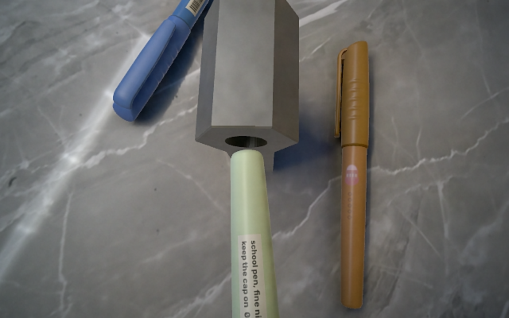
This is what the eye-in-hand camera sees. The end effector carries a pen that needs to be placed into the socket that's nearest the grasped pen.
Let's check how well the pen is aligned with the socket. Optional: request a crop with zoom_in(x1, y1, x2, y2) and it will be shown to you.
zoom_in(80, 48, 350, 318)
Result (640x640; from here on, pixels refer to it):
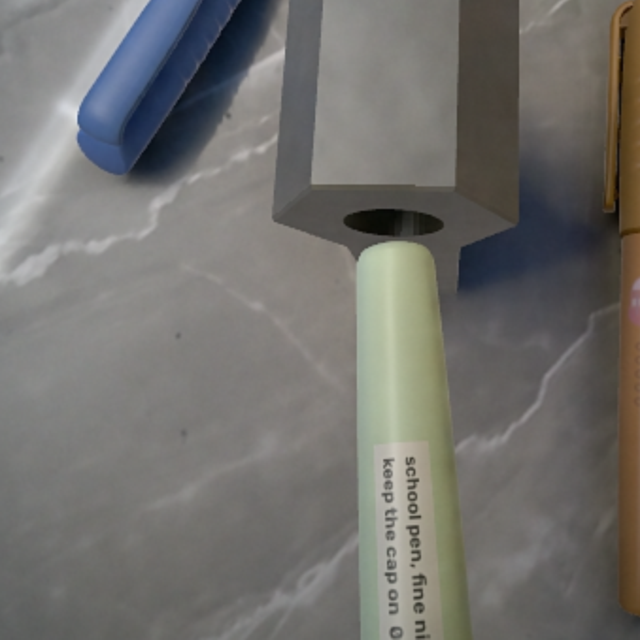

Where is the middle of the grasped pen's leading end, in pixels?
[394, 250]

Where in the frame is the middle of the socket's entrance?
[393, 223]

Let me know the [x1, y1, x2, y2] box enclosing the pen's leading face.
[357, 235, 431, 264]

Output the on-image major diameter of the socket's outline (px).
102

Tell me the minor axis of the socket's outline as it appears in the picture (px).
27

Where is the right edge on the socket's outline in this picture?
[444, 225]

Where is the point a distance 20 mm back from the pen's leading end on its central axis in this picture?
[404, 410]

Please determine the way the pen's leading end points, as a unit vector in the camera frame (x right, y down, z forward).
[-0.06, -0.93, 0.36]

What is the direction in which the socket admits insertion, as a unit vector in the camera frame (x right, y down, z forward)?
[0.03, -0.98, 0.21]

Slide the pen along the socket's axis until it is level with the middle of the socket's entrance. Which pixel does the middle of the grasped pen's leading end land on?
[396, 203]

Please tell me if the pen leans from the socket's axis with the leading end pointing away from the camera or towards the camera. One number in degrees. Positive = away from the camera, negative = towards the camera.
9

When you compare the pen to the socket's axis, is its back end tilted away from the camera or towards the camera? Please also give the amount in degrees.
9 degrees towards

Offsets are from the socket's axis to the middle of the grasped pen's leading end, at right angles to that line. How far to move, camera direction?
9.9 mm away from the camera.

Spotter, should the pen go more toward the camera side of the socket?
No

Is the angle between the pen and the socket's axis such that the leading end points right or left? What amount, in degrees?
5 degrees left

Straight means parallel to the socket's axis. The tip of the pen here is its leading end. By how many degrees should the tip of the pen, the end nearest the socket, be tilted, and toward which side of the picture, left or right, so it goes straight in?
5° to the right

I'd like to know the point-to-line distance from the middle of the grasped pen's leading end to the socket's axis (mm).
9.9
